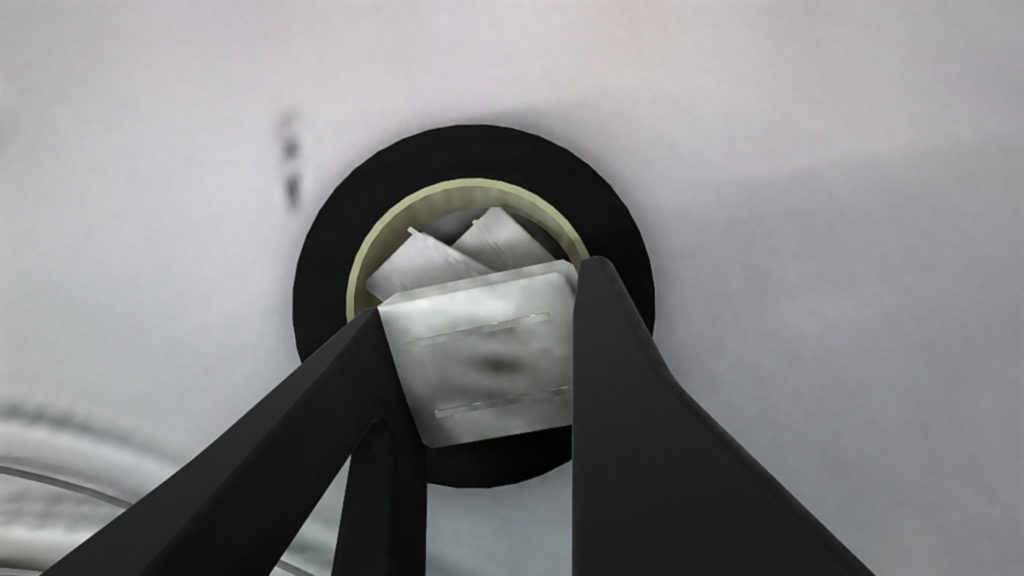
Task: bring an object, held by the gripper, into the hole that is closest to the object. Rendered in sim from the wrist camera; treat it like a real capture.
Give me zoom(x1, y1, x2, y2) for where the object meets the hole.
zoom(270, 6, 840, 576)
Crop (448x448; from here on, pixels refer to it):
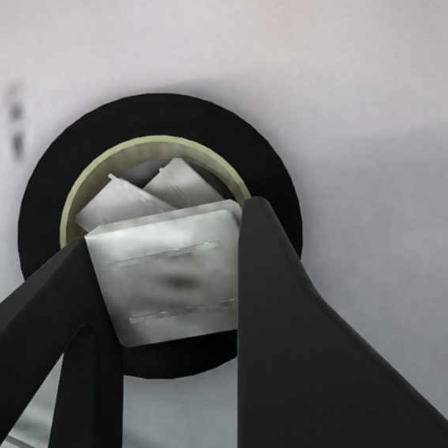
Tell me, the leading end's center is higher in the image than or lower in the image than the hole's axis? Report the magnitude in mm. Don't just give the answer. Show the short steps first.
Leading end at (187, 263), hole at (158, 234)
Gap along the axis ≈ 10.8 mm
Pushed straight in, it lands at (189, 262)
Its miss has a component of 27.9 px toward the bottom of the picture
Scale that way ≈ 5.07 px/mm
Offset = 27.9 / 5.07 = 5.5 mm
Answer: 5.5 mm lower
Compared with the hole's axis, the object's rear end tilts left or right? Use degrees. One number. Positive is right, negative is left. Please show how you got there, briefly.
Leading end at (187, 263)
10 mm back along its center line: (175, 283)
If it were straight, that would be at (184, 265)
The difference has a component of 8.8 px left
At about 6.29 px/mm, that's 8.8 / 6.29 = 1.4 mm
Its rear end leans asin(1.4 / 10) = 8° that way, so its leading end points right
Answer: -8
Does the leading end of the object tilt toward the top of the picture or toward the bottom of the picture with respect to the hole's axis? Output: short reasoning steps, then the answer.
Leading end at (187, 263)
10 mm back along its center line: (175, 283)
If it were straight, that would be at (184, 265)
The difference has a component of 18.2 px toward the bottom of the picture
At about 6.33 px/mm, that's 18.2 / 6.33 = 2.9 mm
Its rear end leans asin(2.9 / 10) = 17° that way, so its leading end points toward the top of the picture
Answer: Up
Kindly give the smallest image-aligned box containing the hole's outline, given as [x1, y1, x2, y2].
[66, 141, 252, 327]
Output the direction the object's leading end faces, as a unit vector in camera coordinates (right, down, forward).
[0.17, -0.24, 0.95]
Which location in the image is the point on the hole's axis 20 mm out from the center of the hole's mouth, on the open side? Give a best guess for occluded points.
(146, 230)
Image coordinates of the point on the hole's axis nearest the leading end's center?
(152, 232)
